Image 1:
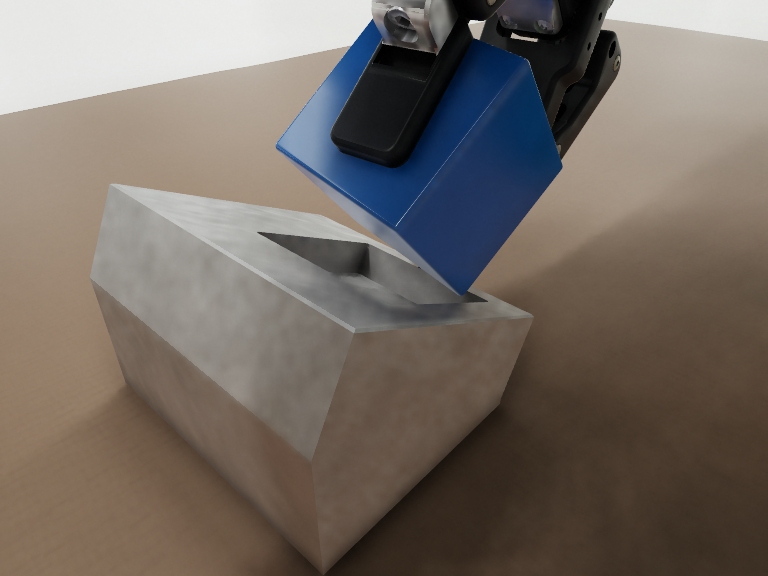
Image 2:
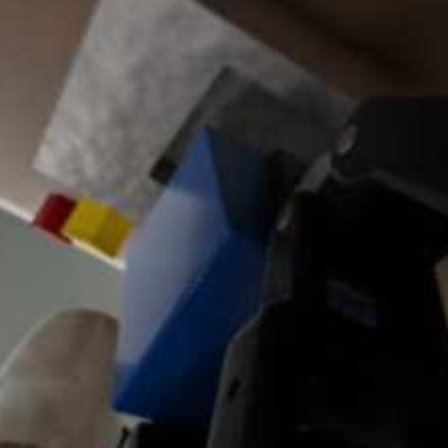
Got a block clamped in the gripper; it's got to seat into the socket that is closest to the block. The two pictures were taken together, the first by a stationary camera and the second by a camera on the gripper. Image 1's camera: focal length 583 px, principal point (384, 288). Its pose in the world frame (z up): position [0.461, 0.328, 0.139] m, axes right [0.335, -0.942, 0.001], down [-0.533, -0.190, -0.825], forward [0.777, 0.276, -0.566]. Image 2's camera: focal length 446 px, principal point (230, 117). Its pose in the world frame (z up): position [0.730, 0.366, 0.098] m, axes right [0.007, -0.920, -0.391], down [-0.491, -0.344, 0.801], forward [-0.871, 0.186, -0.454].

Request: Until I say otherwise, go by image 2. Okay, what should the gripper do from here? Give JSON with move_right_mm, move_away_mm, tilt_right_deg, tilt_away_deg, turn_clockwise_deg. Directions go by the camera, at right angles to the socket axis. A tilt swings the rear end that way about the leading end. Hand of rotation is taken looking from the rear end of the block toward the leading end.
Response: {"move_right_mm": 2.7, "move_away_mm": -11.0, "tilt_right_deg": -16, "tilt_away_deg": 16, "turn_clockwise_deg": 0}
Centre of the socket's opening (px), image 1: (376, 267)
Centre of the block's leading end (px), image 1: (371, 225)
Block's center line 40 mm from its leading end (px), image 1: (459, 113)
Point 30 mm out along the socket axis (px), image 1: (408, 172)
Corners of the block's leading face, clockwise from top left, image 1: (271, 145), (395, 232), (463, 299), (356, 221)
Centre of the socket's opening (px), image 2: (255, 168)
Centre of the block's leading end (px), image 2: (235, 221)
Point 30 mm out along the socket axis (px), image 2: (239, 245)
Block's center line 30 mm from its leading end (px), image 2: (254, 293)
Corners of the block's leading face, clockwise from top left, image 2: (204, 120), (343, 188), (260, 303), (125, 254)
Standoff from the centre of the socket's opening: 0.0131 m
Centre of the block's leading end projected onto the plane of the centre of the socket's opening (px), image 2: (241, 191)
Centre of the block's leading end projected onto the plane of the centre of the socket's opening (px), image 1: (357, 269)
